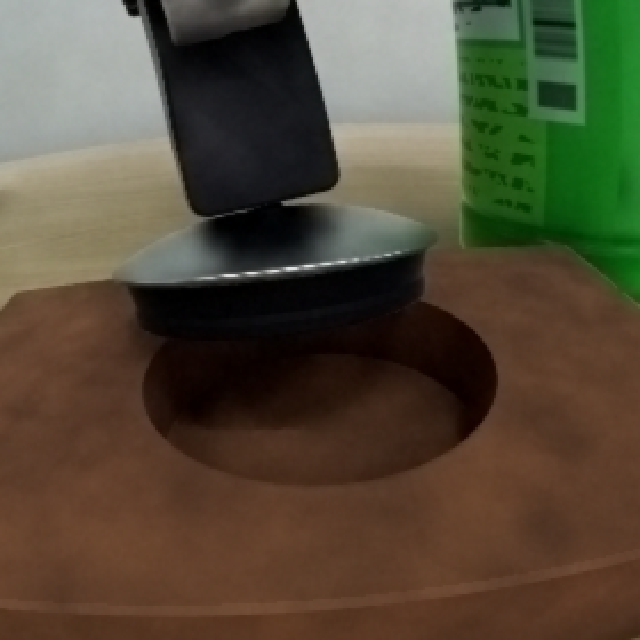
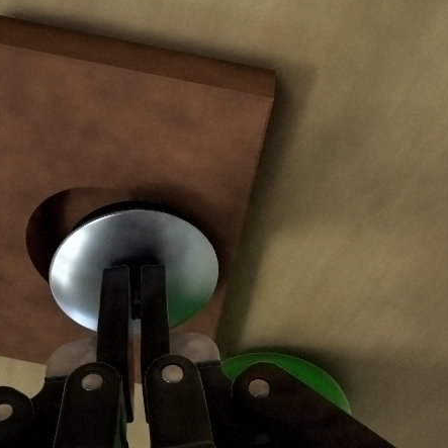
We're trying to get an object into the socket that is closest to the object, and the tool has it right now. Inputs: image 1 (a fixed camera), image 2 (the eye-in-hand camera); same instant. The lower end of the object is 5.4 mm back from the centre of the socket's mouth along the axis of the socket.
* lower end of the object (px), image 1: (280, 298)
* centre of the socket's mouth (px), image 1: (318, 360)
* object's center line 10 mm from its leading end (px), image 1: (272, 236)
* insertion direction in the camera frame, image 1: [0.12, 0.85, 0.52]
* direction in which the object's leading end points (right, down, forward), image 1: [0.14, 0.94, 0.31]
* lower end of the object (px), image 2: (135, 259)
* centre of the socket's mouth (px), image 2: (104, 252)
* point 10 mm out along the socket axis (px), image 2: (96, 273)
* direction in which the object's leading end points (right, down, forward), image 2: [-0.13, -0.52, 0.84]
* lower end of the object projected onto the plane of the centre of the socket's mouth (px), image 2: (138, 248)
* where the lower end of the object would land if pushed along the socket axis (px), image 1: (283, 327)

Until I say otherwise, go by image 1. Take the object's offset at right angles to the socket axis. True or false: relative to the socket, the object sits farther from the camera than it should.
True

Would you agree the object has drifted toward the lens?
No

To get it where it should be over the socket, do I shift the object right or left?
right

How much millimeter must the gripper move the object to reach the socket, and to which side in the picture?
5 mm to the right

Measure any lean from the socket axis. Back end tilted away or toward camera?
away

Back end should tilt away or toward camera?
toward

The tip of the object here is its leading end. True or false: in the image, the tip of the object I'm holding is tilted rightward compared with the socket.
True

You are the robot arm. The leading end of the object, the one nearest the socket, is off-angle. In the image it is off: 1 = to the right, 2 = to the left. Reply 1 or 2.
1
